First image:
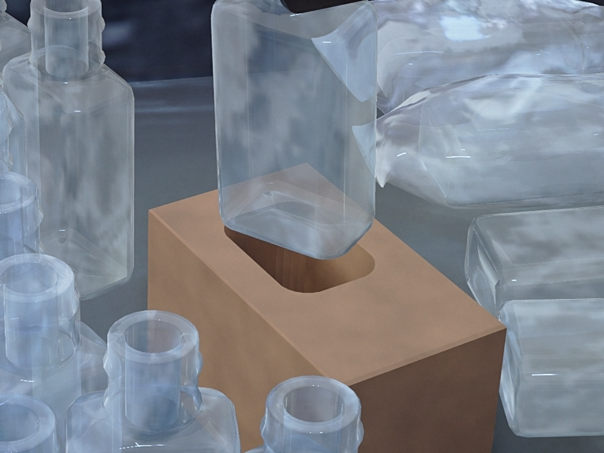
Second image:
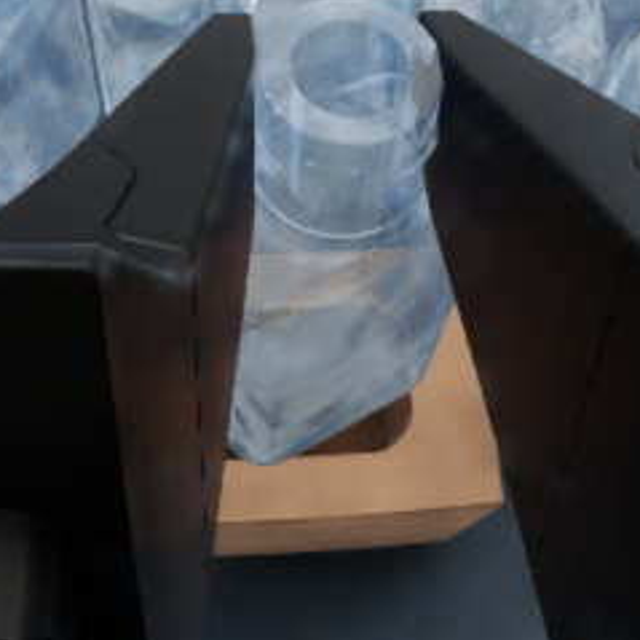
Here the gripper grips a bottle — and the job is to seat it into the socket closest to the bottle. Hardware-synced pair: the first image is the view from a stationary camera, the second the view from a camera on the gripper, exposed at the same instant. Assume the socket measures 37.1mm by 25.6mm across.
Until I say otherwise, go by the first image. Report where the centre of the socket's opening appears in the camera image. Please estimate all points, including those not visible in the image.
(298, 245)
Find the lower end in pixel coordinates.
(296, 223)
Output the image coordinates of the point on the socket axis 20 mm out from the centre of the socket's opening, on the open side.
(302, 174)
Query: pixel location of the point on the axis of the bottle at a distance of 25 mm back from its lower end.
(295, 136)
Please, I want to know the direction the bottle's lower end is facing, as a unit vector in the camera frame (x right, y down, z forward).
[0.01, 0.81, 0.59]
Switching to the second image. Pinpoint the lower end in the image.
(309, 373)
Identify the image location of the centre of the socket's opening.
(296, 381)
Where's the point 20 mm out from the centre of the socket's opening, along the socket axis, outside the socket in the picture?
(305, 345)
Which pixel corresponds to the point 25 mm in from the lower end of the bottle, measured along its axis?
(318, 310)
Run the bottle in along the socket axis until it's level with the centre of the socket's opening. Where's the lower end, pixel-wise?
(306, 381)
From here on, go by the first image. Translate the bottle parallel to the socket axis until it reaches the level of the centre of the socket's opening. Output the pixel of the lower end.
(295, 242)
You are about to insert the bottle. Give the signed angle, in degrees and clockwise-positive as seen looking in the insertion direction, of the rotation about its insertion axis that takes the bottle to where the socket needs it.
+26°
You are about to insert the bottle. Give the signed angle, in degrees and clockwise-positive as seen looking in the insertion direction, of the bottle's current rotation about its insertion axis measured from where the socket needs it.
-26°
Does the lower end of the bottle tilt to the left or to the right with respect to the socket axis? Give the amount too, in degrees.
3° right
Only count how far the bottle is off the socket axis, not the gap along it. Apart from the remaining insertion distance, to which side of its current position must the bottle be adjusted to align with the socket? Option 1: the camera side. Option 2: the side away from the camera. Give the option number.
1
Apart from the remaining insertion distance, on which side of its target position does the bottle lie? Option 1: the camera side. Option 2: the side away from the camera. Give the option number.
2
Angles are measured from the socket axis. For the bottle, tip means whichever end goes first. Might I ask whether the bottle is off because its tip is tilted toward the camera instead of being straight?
No
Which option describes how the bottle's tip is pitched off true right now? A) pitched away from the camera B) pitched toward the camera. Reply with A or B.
A
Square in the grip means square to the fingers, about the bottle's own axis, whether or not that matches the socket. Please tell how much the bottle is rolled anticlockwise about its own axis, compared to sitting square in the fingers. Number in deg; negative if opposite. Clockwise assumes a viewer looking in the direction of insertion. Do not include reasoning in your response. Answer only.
28
